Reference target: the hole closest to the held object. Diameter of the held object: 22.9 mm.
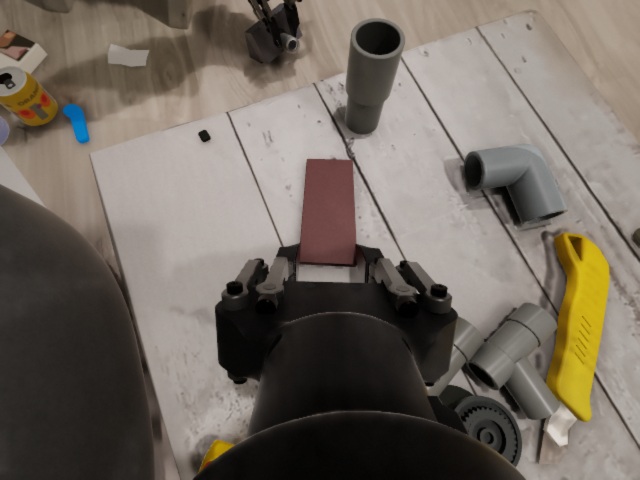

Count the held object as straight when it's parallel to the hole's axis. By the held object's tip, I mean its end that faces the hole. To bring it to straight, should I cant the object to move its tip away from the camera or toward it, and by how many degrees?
Tip toward the camera, 6°
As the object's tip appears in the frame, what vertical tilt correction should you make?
Tip tilted down
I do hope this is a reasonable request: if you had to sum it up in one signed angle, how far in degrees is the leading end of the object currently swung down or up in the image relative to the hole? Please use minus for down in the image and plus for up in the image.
+7°
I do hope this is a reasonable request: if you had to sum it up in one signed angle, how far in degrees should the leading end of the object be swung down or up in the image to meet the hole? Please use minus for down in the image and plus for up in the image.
-7°
